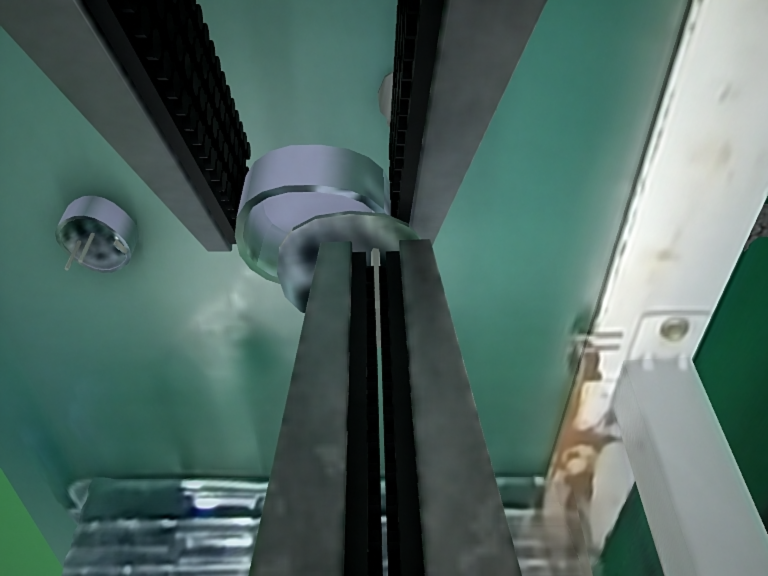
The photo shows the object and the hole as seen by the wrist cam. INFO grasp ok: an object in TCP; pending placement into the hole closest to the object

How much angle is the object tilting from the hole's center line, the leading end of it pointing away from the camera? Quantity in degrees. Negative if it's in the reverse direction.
+11
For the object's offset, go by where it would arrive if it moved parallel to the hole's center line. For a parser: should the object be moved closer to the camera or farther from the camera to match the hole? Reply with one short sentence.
It should be moved farther from the camera.
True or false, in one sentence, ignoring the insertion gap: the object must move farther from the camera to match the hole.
True, it must move farther from the camera.
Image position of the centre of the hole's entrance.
[315, 239]
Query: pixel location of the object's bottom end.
[353, 267]
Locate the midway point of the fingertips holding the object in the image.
[377, 314]
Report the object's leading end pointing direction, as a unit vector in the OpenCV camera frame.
[-0.02, -0.53, 0.84]
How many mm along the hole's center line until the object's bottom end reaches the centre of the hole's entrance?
9 mm
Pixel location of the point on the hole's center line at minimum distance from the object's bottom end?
[312, 275]
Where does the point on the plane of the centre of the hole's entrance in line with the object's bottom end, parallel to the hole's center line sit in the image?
[354, 231]
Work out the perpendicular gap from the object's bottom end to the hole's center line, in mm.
7
